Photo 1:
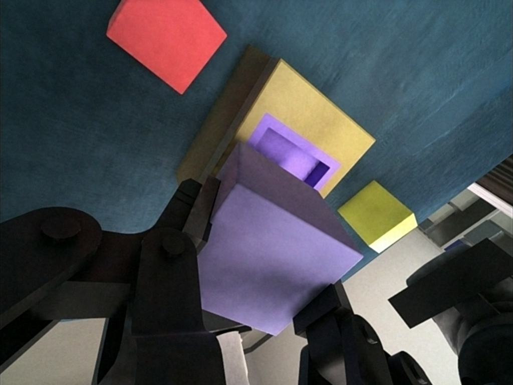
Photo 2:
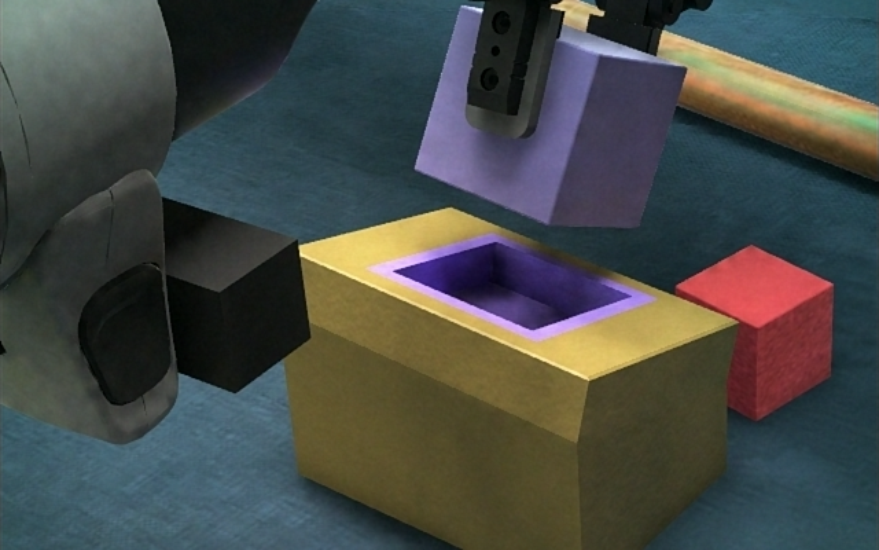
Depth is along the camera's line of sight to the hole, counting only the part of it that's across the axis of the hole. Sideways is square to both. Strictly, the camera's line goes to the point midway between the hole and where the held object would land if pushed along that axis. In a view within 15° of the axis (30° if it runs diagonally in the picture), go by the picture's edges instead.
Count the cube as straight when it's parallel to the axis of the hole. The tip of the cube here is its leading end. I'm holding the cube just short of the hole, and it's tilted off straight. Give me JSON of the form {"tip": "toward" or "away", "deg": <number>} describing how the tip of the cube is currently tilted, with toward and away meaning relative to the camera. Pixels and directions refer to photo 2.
{"tip": "toward", "deg": 8}

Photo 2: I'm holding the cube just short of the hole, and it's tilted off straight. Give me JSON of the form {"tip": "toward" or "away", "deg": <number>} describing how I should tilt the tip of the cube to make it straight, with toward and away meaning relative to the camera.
{"tip": "away", "deg": 8}

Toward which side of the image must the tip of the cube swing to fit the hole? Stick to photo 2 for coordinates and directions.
Right

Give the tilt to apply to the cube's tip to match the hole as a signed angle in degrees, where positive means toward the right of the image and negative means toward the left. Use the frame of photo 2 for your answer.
+7°

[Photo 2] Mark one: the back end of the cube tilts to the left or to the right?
right

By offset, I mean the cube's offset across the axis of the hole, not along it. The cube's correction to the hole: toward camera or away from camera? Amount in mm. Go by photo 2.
Toward camera, 18.6 mm.
